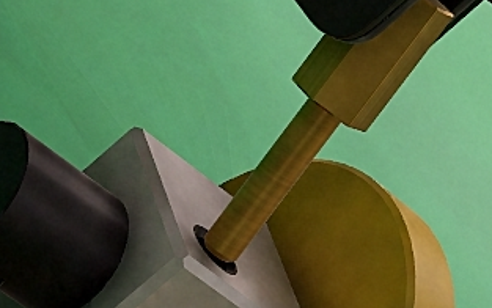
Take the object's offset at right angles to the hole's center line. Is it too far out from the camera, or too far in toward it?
Too far in toward the camera, 3.6 mm.

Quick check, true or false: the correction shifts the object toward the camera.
False

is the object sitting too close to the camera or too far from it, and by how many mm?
too close to the camera, 3.6 mm

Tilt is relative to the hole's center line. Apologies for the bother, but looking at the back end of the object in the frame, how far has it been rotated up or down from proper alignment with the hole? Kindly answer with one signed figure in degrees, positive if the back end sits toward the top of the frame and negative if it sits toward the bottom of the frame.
+13°

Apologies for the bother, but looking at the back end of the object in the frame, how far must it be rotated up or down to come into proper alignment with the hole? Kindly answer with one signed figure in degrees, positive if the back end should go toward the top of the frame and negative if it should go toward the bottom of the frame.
-13°

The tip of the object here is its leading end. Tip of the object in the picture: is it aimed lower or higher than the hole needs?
lower

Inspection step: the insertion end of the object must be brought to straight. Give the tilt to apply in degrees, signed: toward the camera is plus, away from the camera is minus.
-5°

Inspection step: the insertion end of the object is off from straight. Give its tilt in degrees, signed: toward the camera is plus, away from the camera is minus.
5°

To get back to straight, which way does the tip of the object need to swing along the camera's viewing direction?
Away from the camera
